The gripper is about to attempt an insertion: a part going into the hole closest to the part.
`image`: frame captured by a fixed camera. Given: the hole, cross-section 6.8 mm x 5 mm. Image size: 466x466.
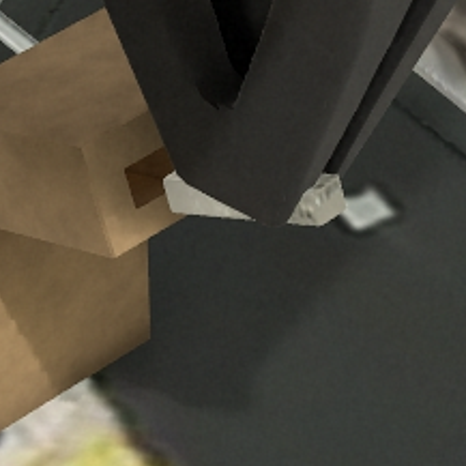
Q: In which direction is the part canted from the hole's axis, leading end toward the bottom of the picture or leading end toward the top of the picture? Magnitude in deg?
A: down, 5 degrees
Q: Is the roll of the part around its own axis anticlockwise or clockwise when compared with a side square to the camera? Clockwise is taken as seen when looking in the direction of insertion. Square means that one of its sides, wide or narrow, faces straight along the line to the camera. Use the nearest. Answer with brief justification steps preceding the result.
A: Across its leading end, its midline runs from x=176, y=168 to x=186, y=201
Square to the camera, that would run from x=183, y=166 to x=179, y=203
So it's rolled about 30° anticlockwise
=> anticlockwise
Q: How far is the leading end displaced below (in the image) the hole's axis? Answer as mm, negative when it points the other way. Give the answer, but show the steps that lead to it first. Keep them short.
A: Leading end at x=181, y=185, hole at x=152, y=176
Gap along the axis ≈ 4.9 mm
Pushed straight in, it lands at x=154, y=178
Its miss has a component of 2.1 px toward the bottom of the picture
Scale that way ≈ 9.11 px/mm
Offset = 2.1 / 9.11 = 0.2 mm
=> +0.2
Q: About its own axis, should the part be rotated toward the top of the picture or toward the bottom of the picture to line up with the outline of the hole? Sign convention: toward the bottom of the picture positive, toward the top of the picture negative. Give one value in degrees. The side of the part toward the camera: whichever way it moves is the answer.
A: +1
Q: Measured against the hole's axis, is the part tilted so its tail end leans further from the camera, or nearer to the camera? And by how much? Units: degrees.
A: further, 8 degrees
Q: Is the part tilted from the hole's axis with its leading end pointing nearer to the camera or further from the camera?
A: nearer
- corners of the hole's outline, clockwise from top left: x=123, y=169, x=169, y=142, x=182, y=183, x=136, y=210
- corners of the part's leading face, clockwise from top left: x=159, y=180, x=193, y=157, x=202, y=190, x=169, y=213
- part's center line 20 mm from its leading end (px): x=319, y=200
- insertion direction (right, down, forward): [-0.65, -0.19, 0.74]
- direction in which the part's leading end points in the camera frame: [-0.76, -0.12, 0.64]
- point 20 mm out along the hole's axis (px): x=268, y=202
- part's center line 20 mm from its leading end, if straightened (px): x=299, y=212
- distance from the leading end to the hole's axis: 0.3 mm
